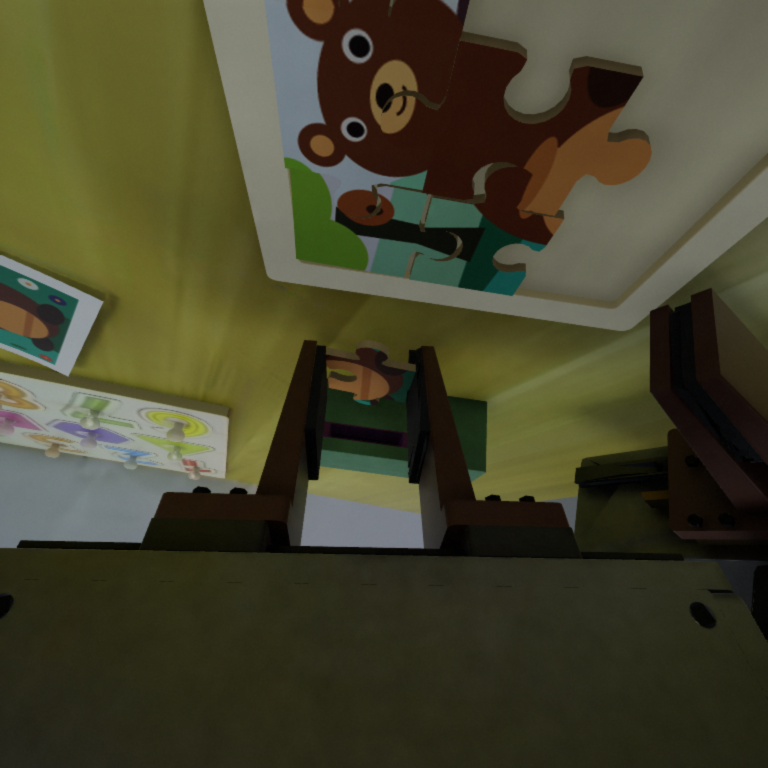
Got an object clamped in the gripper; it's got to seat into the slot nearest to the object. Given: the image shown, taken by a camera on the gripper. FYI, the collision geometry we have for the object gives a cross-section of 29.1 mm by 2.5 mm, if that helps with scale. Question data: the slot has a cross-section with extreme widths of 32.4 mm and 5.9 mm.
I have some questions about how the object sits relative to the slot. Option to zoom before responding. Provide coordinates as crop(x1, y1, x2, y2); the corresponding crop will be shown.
crop(290, 320, 440, 470)
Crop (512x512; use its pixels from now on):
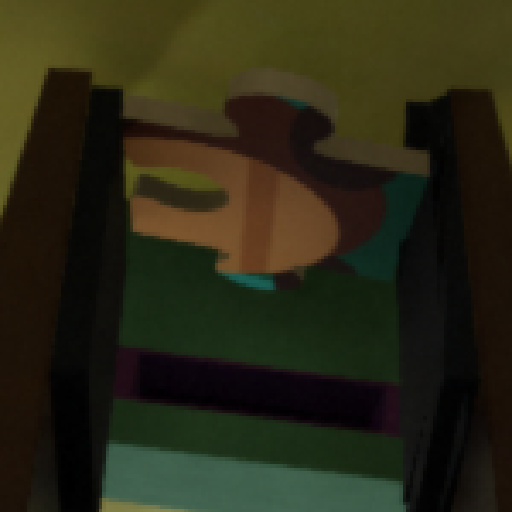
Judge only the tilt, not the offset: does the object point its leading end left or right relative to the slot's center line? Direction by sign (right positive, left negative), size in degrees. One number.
1
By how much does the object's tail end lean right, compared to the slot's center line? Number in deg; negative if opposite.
-1
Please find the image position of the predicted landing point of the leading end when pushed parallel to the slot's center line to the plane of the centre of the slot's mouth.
[249, 334]
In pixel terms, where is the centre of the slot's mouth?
[260, 391]
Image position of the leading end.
[259, 278]
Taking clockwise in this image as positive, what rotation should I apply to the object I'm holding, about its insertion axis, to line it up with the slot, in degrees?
-4°
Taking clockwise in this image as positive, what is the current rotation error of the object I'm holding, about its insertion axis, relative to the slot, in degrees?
+4°
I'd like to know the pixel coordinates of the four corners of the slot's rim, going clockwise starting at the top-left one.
[138, 352], [386, 386], [382, 430], [130, 395]
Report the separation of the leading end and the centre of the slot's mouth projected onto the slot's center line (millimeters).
20.7
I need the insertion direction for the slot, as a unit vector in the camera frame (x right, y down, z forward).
[-0.10, 0.39, 0.91]
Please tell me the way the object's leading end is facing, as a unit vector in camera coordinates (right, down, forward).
[-0.08, 0.38, 0.92]
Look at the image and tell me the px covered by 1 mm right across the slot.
7.8
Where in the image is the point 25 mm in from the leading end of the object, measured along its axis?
[269, 195]
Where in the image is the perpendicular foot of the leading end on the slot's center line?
[271, 340]
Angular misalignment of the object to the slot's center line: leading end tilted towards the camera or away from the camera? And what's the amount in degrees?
1° away
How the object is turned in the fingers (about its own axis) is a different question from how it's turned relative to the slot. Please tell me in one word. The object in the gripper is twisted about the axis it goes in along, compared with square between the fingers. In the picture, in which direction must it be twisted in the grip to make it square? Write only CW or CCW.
CCW
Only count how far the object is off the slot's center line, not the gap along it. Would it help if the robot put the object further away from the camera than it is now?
No
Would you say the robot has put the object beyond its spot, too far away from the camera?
Yes
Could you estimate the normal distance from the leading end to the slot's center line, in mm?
7.7
